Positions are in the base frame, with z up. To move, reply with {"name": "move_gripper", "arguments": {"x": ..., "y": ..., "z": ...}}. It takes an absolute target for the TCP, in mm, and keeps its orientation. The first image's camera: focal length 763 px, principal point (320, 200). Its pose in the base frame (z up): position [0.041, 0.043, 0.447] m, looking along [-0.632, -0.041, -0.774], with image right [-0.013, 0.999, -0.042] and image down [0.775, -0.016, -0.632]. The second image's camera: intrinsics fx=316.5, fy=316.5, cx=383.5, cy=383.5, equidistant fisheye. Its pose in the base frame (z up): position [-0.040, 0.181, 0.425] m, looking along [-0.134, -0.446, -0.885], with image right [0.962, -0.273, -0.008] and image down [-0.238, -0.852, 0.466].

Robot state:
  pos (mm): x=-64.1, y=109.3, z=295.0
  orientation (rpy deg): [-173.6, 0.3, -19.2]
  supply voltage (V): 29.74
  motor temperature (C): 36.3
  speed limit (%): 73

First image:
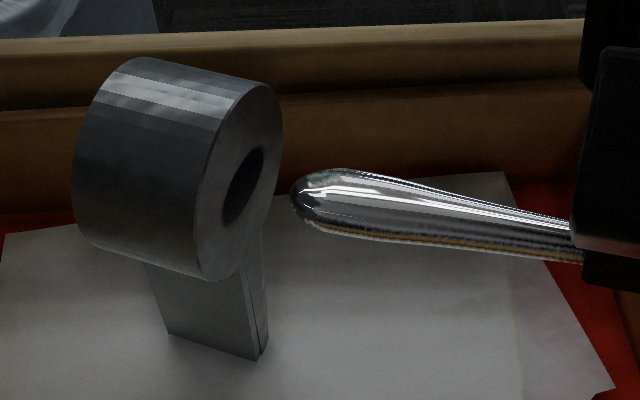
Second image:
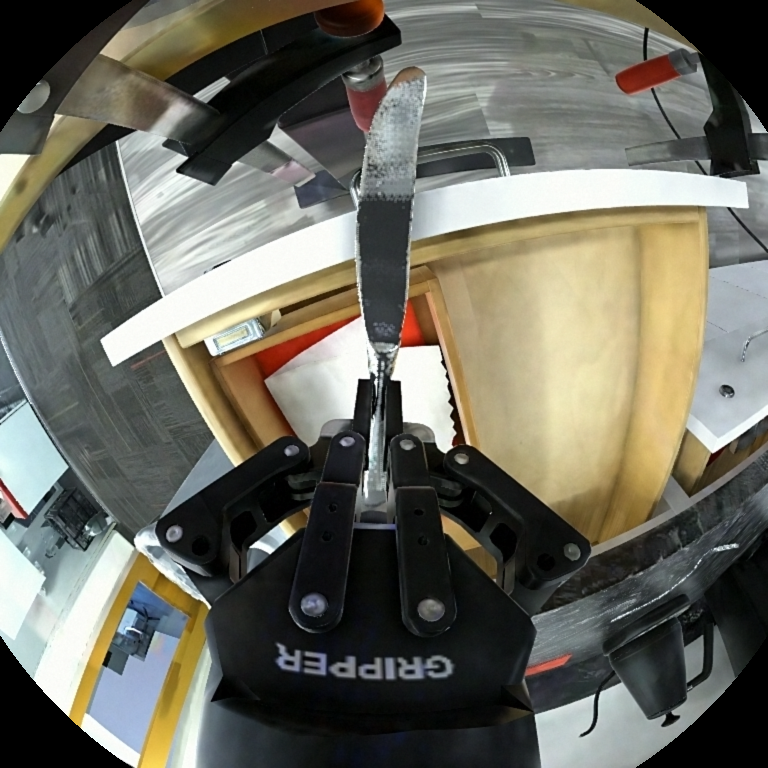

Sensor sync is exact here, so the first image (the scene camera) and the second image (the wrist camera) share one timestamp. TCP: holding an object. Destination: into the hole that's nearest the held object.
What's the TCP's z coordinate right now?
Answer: 295.0 mm
